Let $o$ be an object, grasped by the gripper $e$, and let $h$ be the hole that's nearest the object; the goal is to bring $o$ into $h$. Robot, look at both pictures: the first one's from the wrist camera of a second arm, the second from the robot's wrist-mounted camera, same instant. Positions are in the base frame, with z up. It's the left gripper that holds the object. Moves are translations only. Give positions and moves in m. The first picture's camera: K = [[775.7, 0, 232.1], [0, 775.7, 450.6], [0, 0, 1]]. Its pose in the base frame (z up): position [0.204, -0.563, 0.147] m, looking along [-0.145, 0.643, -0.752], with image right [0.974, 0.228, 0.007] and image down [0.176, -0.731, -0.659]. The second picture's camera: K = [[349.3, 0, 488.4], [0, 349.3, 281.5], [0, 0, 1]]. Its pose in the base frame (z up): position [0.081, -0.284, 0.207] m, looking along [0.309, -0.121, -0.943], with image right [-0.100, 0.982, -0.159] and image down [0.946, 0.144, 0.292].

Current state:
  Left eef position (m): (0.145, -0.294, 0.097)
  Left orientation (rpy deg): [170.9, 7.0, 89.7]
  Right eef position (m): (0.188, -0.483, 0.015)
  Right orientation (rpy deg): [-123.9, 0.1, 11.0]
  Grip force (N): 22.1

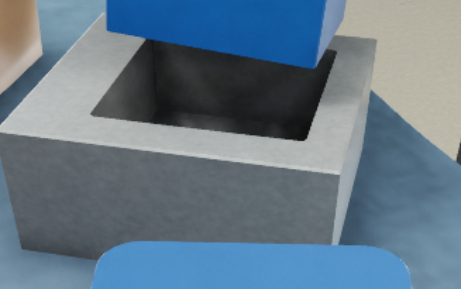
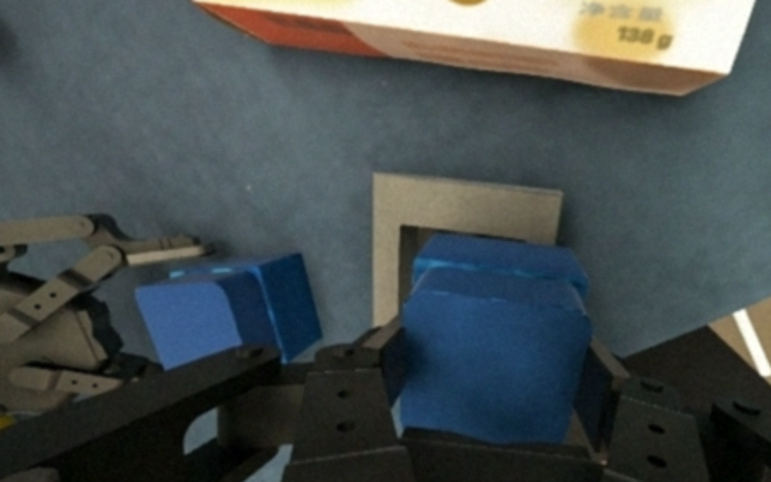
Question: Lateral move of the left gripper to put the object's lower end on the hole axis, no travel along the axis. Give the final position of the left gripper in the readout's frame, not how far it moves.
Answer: (0.146, -0.315, 0.097)
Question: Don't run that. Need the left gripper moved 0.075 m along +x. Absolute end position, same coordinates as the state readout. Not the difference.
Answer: (0.220, -0.294, 0.097)
